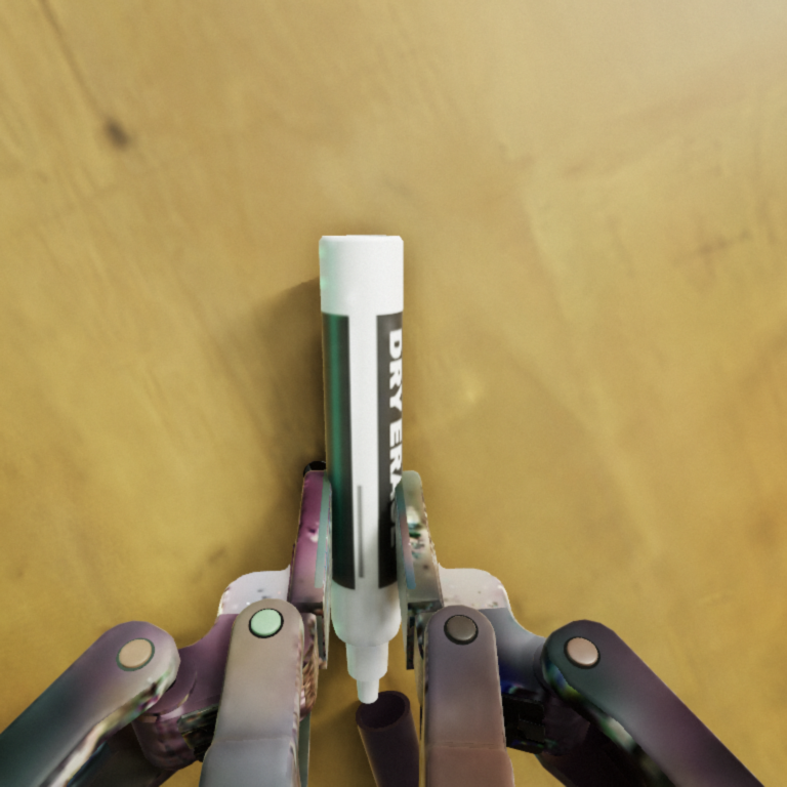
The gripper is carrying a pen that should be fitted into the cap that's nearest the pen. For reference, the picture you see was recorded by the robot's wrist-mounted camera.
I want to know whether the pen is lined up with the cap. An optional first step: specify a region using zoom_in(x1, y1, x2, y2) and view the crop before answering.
zoom_in(250, 560, 470, 780)
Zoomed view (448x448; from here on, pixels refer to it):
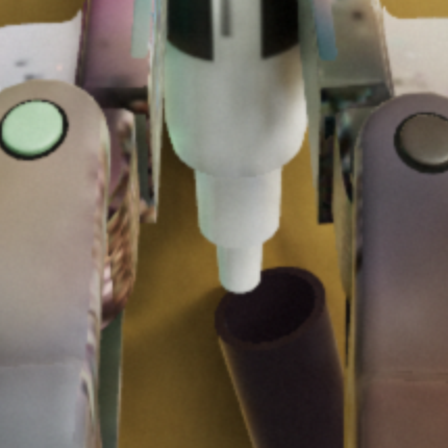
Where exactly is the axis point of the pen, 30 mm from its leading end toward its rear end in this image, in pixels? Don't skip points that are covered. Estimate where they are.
(236, 63)
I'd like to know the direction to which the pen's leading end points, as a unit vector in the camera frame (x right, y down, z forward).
[0.00, 0.96, 0.26]
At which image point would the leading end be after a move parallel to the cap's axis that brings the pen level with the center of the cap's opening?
(251, 317)
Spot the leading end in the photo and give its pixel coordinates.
(240, 277)
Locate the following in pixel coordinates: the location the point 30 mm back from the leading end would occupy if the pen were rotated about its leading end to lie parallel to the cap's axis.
(180, 63)
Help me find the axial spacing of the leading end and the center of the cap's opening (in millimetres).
5.8 mm
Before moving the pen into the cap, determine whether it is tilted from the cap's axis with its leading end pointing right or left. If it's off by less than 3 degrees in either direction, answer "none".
left
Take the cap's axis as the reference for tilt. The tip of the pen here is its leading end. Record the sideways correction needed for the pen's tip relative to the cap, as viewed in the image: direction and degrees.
Right, 12°
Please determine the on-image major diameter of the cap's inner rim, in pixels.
96 px
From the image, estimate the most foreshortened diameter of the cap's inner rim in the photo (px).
63 px
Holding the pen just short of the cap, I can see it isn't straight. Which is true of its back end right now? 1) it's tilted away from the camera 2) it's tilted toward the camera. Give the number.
2
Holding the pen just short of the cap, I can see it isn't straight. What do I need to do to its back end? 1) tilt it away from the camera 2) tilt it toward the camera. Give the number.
1
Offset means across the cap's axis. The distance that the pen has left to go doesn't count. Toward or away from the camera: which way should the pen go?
Away from the camera
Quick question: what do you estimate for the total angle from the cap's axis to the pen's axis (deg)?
13 degrees
